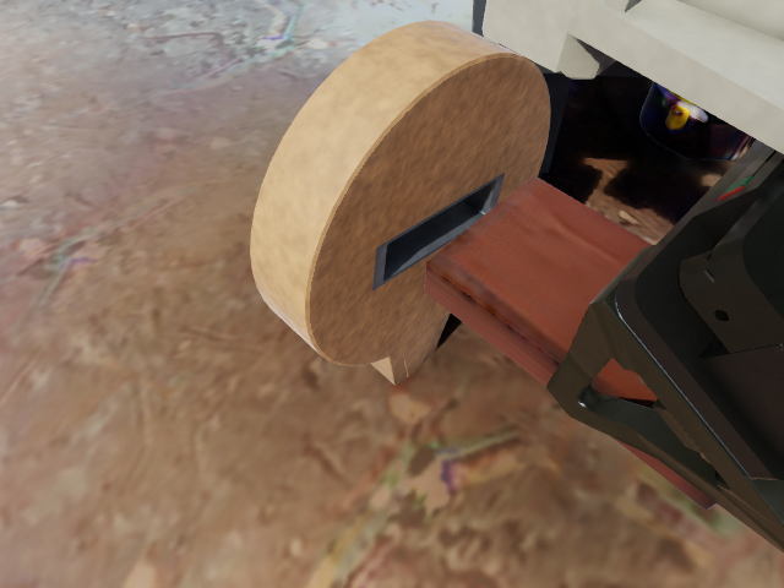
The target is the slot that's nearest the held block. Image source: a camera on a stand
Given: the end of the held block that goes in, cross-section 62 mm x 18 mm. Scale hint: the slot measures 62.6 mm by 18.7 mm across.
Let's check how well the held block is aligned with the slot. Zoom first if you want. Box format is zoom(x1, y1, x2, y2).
zoom(290, 30, 670, 410)
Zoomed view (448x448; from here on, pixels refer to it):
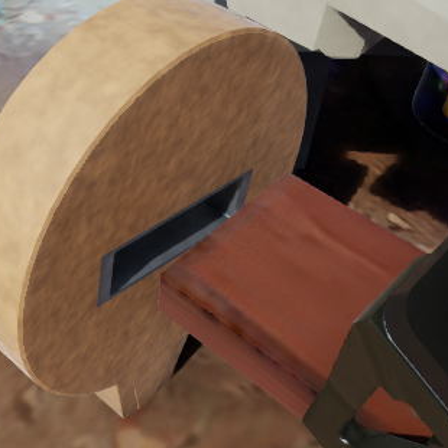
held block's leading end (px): (223, 238)
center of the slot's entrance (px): (179, 234)
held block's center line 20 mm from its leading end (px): (273, 271)
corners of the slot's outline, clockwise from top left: (114, 252), (243, 177), (232, 219), (109, 296)
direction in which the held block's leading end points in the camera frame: [-0.70, -0.56, 0.43]
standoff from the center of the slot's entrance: 13.6 mm
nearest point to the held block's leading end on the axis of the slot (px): (210, 255)
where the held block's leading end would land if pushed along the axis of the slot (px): (192, 217)

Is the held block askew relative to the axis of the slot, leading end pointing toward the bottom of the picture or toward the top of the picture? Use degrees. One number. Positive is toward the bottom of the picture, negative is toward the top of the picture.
-0.3

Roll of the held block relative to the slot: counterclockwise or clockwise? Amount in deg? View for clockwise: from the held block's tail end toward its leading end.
9.9° counterclockwise

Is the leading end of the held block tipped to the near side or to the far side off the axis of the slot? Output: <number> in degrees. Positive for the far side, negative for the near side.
-0.7
